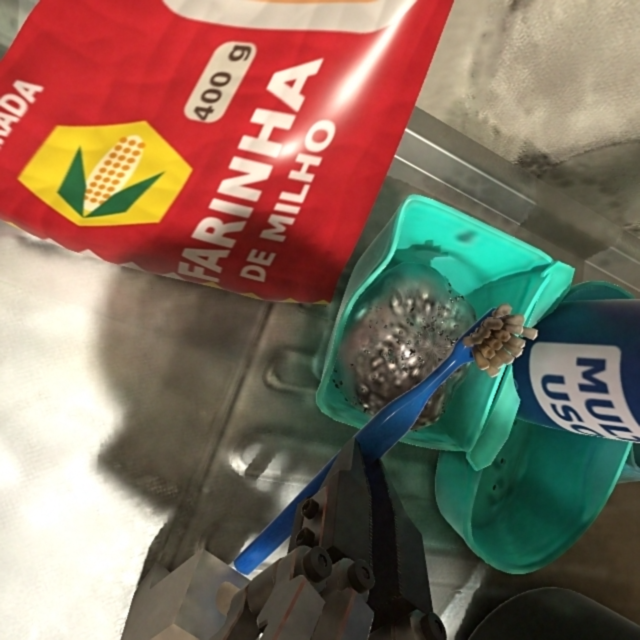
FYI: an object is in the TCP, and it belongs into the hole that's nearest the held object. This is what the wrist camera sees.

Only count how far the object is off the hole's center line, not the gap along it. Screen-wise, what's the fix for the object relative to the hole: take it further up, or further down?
Take it further down on the screen.

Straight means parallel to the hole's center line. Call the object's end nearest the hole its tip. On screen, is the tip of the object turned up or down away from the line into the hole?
down

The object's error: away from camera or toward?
Away from the camera.

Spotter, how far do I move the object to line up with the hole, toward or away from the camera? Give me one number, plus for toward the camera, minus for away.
+9.2 mm

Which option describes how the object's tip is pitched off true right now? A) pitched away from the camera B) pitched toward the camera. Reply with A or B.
B

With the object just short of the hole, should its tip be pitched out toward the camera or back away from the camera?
Back away from the camera
